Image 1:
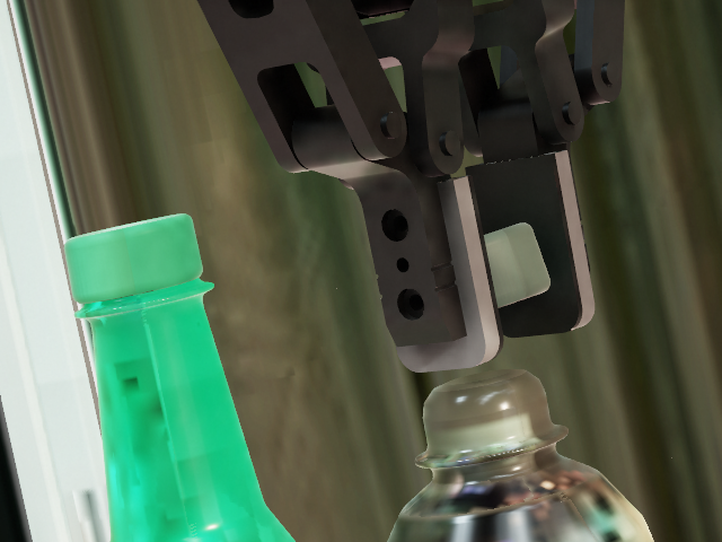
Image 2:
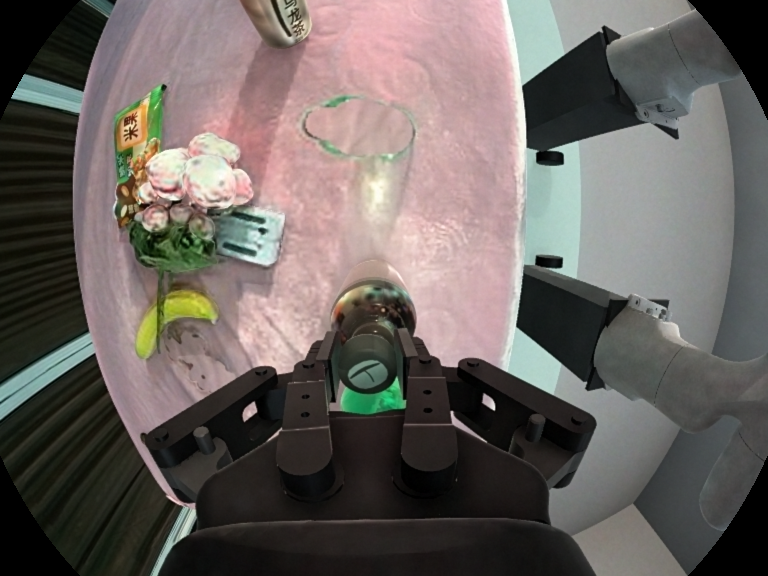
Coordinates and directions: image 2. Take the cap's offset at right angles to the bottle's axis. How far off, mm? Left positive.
3 mm

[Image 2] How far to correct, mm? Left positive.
-3 mm

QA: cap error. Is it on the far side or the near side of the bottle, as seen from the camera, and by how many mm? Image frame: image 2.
Near side, 3 mm

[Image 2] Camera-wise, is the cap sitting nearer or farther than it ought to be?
nearer

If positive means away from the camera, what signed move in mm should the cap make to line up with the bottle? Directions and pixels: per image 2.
+3 mm

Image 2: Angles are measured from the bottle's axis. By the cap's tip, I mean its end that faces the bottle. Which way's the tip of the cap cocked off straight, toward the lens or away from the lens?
Toward

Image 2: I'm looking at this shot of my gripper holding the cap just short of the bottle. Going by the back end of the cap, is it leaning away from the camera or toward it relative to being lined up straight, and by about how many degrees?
Away from the camera, 9°
